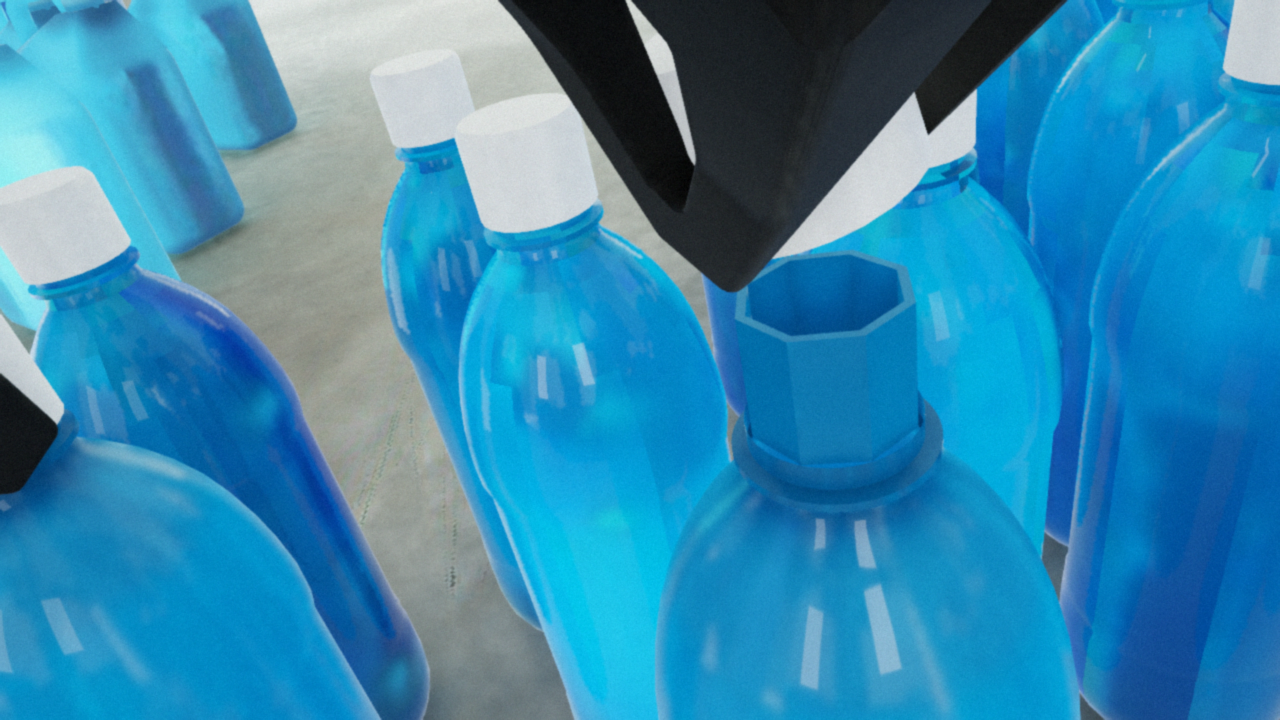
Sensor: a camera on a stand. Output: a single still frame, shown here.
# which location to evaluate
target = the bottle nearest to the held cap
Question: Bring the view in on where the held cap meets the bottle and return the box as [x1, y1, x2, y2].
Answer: [660, 80, 1010, 430]
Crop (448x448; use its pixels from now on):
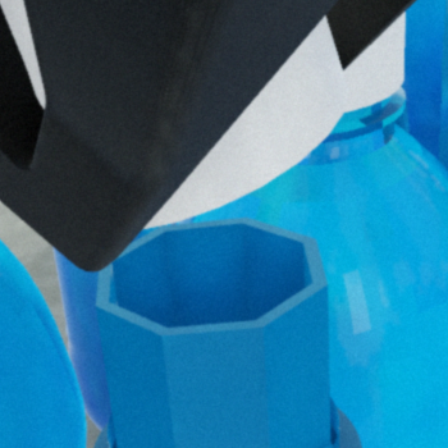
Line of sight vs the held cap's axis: 66°
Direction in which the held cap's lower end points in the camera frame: [0.44, 0.75, 0.49]
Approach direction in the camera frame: [0.19, 0.82, 0.53]
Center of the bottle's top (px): (207, 272)
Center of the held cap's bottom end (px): (192, 141)

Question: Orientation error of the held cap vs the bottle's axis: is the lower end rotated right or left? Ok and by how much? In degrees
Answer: 15° right
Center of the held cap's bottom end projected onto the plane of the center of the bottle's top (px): (203, 273)
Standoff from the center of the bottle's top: 15 mm
